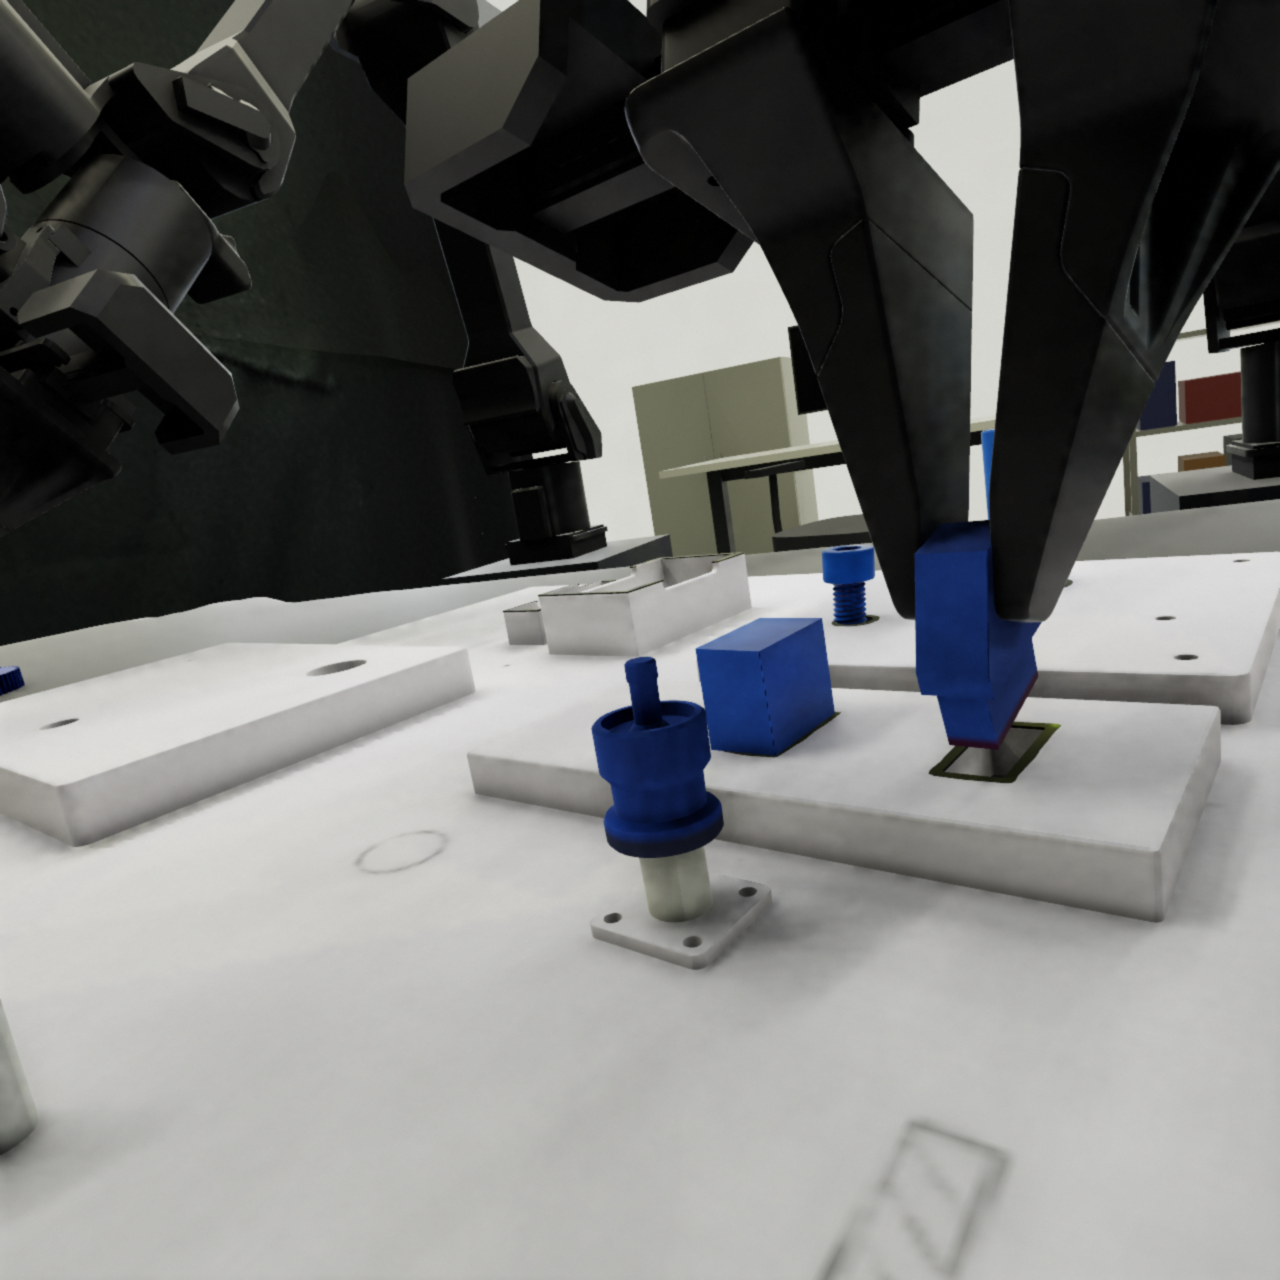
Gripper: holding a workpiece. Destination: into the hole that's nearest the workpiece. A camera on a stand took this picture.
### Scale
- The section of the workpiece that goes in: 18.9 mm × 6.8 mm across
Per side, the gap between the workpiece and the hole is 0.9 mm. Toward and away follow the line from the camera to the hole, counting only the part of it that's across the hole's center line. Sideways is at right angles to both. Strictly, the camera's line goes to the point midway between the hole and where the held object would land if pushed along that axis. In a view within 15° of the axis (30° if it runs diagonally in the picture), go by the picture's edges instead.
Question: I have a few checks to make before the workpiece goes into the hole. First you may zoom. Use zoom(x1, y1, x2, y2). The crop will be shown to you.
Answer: zoom(820, 540, 1210, 930)
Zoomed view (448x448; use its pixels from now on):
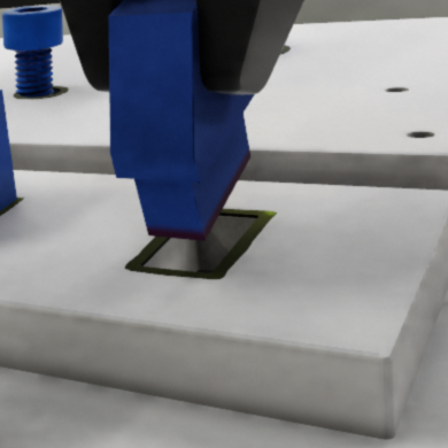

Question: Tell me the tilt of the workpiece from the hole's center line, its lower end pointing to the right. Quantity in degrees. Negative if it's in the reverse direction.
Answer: 5

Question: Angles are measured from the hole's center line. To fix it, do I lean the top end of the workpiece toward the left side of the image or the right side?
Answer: Right side

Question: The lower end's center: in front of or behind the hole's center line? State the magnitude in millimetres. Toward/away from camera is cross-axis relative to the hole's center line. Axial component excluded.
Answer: 4 mm in front

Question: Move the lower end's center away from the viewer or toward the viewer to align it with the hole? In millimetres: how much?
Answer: 4 mm away

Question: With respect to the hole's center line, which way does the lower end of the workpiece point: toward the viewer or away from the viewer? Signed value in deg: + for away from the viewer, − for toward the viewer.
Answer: 14

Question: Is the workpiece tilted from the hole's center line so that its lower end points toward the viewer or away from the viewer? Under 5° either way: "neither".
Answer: Away

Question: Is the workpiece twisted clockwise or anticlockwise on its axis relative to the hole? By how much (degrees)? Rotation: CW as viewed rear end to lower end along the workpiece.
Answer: 1° clockwise

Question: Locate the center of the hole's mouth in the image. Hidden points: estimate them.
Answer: (201, 239)

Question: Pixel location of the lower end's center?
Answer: (200, 195)

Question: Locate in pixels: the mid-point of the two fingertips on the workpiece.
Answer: (187, 92)

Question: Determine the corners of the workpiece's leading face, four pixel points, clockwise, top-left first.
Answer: (196, 154), (251, 156), (205, 242), (146, 237)

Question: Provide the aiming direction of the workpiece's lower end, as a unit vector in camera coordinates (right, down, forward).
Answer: [0.32, 0.87, 0.38]

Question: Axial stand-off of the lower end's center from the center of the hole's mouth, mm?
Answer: 7 mm

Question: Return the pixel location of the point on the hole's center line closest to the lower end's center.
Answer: (197, 184)

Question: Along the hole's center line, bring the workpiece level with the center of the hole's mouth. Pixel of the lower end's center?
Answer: (205, 252)

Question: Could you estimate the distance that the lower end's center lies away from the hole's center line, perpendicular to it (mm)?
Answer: 4
